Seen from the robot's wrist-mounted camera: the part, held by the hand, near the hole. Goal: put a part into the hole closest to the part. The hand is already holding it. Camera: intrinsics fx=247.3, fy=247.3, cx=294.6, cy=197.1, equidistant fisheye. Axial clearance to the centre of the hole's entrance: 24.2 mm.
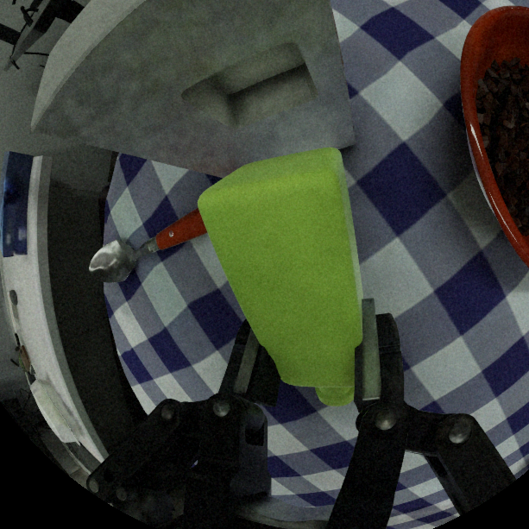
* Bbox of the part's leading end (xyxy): [190, 143, 338, 196]
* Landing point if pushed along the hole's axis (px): [255, 89]

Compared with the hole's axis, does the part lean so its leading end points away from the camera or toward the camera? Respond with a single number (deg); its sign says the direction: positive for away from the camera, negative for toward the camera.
-26

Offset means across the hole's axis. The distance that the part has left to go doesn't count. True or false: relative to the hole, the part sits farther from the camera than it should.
False

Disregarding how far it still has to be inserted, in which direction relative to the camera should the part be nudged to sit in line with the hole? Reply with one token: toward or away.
away

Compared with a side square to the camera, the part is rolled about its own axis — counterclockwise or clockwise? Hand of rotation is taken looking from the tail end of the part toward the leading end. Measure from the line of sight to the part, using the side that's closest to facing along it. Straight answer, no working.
Counterclockwise

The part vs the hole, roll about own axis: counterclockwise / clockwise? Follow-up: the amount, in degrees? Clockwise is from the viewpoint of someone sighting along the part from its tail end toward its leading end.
Counterclockwise, 2°
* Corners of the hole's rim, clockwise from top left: [175, 95], [293, 37], [320, 97], [234, 130]
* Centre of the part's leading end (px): [274, 165]
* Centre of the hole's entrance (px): [256, 93]
